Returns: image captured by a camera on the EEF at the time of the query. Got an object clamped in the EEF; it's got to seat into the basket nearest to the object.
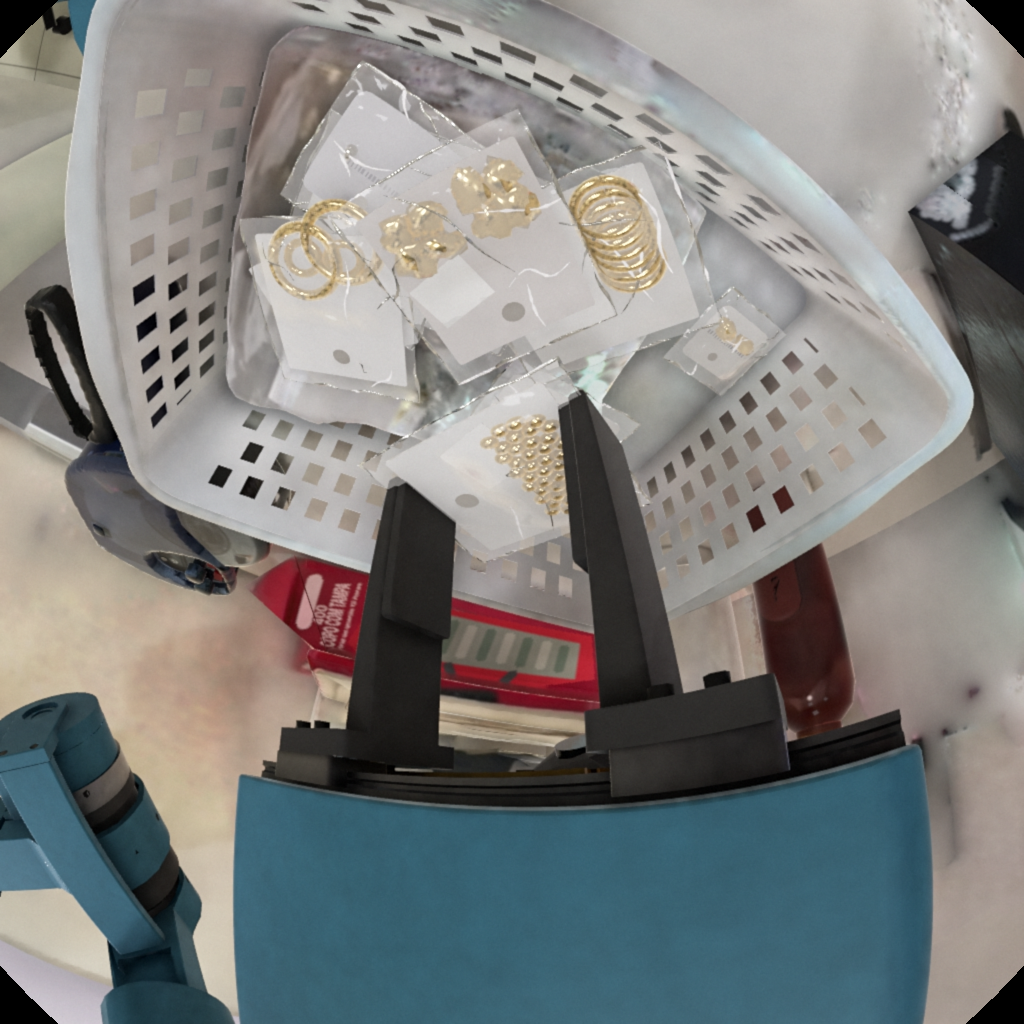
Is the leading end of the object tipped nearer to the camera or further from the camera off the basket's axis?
Further

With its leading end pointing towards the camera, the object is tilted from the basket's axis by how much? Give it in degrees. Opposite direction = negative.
-2.1

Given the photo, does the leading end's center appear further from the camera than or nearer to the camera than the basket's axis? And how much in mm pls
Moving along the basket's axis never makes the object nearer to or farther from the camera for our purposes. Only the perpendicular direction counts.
9.4 mm further

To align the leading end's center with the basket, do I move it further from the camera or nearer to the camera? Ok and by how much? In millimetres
9.4 mm nearer

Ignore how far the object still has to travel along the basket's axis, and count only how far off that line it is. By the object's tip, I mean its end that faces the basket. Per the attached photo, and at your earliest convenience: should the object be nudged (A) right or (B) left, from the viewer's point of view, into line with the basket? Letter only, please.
B

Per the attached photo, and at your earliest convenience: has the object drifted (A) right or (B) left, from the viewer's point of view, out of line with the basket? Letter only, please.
A

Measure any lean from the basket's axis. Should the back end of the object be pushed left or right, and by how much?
Left, 4.0°
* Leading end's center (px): (499,482)
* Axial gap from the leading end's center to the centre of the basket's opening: 5.3 mm
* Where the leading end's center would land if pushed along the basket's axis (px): (501,467)
